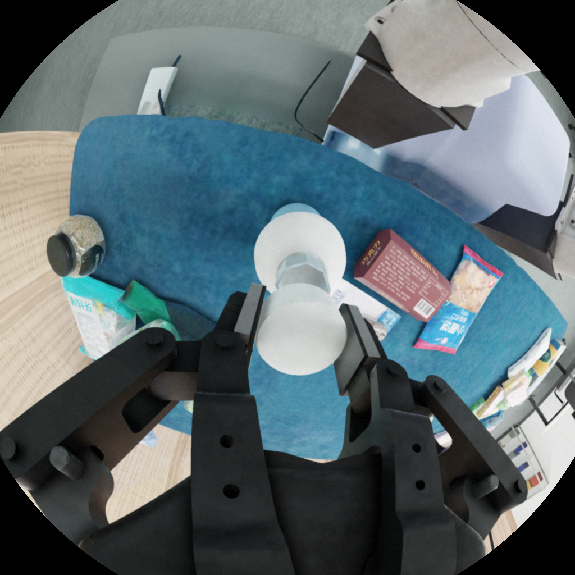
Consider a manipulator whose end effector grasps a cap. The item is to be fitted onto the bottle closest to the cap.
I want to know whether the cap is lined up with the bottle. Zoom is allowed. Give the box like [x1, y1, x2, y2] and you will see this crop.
[240, 220, 390, 370]
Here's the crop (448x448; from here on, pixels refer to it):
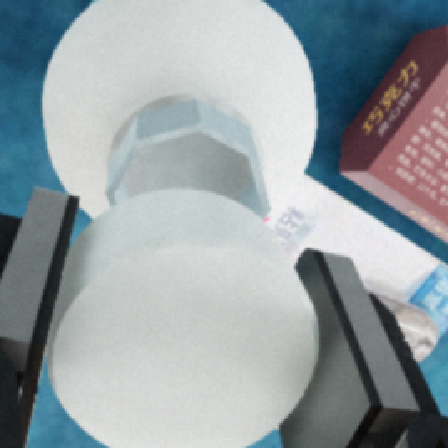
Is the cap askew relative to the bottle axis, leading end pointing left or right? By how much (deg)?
Left, 3 degrees
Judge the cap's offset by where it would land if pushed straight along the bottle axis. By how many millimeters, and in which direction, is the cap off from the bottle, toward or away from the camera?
3.1 mm away from the camera
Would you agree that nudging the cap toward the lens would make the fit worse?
No
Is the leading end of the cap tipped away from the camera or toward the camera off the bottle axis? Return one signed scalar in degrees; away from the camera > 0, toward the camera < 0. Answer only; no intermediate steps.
6
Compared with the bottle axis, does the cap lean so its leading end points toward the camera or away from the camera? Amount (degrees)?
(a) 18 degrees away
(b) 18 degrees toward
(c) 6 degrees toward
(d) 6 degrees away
d
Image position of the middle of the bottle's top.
(188, 202)
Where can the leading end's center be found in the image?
(176, 301)
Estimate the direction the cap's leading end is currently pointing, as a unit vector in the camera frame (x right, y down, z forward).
[-0.03, -0.35, 0.93]
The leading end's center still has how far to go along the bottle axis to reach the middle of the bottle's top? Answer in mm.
26.5 mm
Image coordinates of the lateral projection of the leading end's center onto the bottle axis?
(196, 283)
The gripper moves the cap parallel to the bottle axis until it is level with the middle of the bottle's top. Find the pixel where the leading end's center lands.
(172, 218)
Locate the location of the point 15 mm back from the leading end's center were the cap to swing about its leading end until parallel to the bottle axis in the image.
(178, 366)
